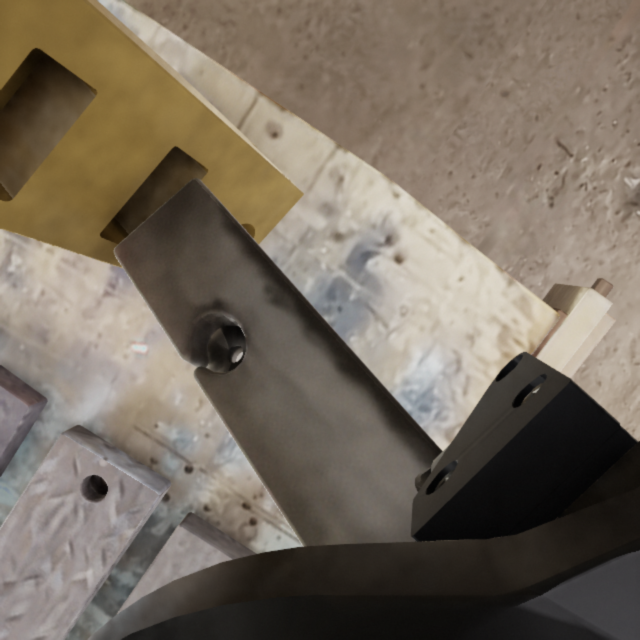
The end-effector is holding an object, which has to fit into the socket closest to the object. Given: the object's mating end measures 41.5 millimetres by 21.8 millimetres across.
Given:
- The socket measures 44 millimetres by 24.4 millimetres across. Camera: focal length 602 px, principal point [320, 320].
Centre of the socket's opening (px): [155, 202]
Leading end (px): [167, 227]
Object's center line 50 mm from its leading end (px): [234, 312]
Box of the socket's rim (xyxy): [97, 145, 209, 252]
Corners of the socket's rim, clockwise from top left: [174, 145], [209, 170], [138, 252], [97, 236]
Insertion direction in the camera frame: [-0.65, -0.68, 0.33]
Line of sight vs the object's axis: 43 degrees
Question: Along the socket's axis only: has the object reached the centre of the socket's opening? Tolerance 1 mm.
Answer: No
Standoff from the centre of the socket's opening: 12 mm
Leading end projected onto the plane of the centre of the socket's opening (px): [150, 207]
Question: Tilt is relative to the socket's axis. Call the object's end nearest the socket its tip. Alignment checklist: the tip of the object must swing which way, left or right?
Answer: left
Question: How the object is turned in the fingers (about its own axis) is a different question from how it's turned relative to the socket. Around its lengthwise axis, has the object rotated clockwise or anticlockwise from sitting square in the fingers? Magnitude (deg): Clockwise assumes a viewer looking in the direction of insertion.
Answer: Clockwise, 9 degrees
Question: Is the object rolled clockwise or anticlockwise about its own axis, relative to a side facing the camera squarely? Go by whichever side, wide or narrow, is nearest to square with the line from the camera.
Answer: Anticlockwise
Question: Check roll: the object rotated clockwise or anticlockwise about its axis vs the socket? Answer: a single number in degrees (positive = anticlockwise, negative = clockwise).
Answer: -8
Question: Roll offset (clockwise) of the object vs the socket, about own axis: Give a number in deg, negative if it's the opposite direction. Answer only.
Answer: 8
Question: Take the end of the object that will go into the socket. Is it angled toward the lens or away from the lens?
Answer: Away from the lens
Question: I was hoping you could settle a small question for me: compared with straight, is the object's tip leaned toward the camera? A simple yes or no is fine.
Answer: No
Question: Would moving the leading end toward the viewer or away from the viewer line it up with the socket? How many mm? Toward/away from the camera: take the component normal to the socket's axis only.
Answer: Toward, 1 mm
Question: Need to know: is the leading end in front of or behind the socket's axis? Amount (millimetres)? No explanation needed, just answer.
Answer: Behind, 1 mm
